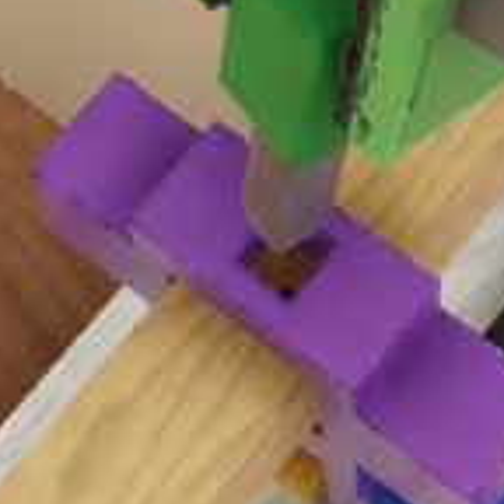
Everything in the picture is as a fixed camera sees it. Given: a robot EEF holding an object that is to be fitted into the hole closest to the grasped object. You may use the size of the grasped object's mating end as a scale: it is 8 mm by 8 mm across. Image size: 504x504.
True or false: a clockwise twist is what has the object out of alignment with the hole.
True
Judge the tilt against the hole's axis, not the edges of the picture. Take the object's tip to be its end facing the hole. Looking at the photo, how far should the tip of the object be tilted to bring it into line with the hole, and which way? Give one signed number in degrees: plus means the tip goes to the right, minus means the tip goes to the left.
9.7°
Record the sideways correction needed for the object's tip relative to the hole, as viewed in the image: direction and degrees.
Right, 9.7°
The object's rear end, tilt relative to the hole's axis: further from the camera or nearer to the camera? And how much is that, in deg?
9.9 deg further
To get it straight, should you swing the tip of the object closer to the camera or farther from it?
farther
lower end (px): (280, 231)
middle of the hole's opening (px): (282, 250)
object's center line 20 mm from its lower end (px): (299, 138)
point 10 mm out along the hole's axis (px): (278, 221)
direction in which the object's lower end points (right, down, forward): [-0.08, 0.59, 0.81]
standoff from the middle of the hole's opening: 8.3 mm
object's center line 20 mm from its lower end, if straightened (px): (273, 166)
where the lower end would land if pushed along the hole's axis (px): (282, 255)
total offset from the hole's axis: 0.7 mm
